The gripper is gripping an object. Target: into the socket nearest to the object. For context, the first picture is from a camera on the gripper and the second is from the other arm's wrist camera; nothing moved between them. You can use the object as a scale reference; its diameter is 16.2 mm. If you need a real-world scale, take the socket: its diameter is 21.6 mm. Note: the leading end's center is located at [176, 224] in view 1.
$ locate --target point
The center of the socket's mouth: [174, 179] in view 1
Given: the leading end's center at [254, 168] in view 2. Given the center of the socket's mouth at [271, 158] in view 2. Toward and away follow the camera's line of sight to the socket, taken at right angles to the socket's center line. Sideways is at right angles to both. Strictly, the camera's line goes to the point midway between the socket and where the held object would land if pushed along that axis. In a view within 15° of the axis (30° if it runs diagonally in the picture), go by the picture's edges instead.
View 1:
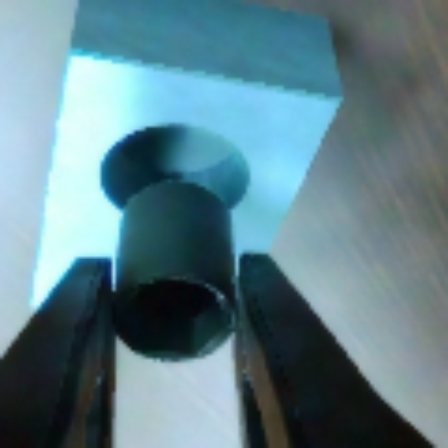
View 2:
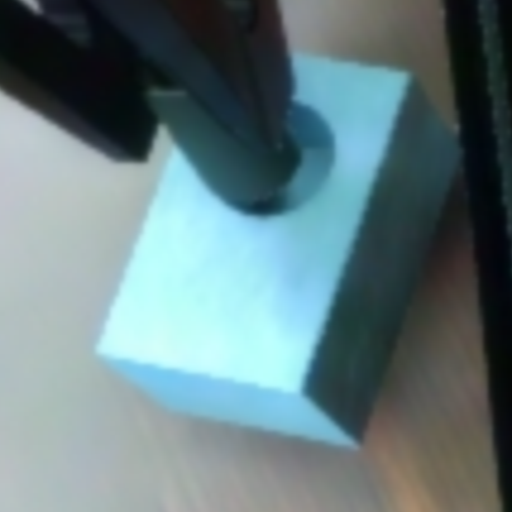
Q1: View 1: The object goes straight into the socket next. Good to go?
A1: Not yet. Tilt the object's tail end 13° farther from the camera, pivoting on its leading end. Move the object 5.0 mm closer to the camera. Then guide it straight in.
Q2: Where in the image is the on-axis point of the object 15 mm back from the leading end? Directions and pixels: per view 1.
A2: [175, 297]
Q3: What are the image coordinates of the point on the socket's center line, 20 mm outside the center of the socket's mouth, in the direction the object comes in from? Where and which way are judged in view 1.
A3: [171, 296]
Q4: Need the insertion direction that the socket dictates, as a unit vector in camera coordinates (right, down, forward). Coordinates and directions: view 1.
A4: [0.01, -0.71, 0.71]
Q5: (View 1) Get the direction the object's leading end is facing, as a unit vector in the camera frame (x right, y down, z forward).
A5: [0.00, -0.54, 0.84]
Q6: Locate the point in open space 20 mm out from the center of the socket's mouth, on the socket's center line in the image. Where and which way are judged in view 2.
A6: [192, 64]
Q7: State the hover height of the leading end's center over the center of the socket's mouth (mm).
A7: 4.2 mm
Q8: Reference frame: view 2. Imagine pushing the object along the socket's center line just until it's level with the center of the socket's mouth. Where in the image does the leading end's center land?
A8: [270, 185]
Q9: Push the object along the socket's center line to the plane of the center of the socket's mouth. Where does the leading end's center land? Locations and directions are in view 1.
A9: [177, 202]
